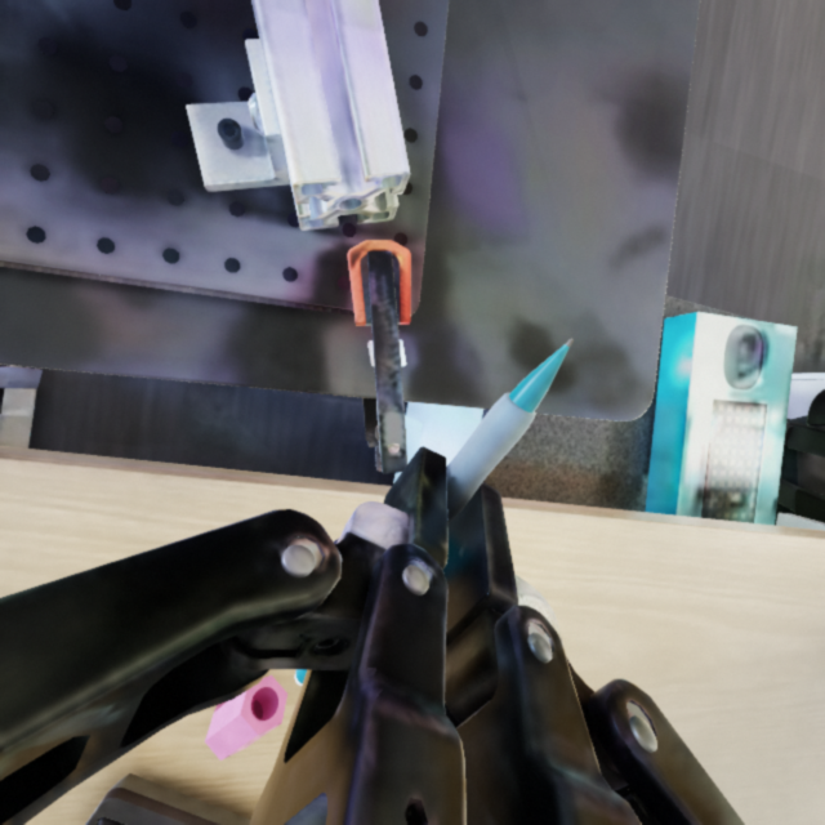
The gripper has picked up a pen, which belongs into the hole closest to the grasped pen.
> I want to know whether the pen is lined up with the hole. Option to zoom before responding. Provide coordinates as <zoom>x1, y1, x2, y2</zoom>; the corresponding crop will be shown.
<zoom>220, 630, 350, 760</zoom>
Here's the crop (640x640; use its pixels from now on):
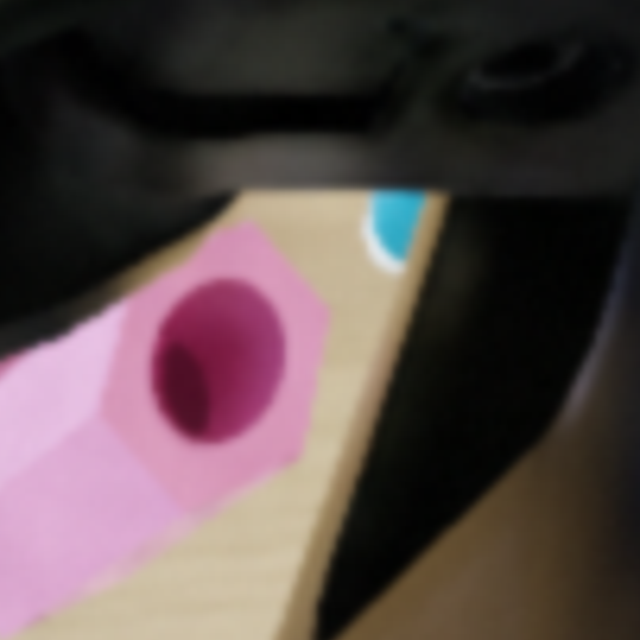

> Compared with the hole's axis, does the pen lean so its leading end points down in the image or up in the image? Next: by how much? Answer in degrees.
Unclear from this view: somewhere between 20° up and 8° down. A closer look or another angle would help.

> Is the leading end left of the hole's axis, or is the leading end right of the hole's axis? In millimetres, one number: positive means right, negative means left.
-0.6

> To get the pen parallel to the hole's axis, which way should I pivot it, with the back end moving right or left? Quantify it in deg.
Hard to tell from this view: probably between 16° left and 12° right. A closer look or another angle would help.

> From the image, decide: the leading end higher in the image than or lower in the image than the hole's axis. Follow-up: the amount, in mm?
lower, 1.5 mm

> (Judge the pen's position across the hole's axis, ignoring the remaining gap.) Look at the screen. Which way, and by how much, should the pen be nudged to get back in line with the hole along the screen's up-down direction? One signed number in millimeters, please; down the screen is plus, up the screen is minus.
-1.5 mm

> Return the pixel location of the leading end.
(402, 231)

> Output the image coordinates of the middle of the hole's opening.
(219, 358)

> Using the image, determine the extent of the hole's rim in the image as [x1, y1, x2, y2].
[151, 278, 285, 444]

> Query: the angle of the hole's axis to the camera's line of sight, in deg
27°

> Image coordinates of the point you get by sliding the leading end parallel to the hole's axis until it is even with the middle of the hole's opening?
(208, 377)

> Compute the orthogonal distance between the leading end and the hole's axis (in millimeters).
1.6 mm
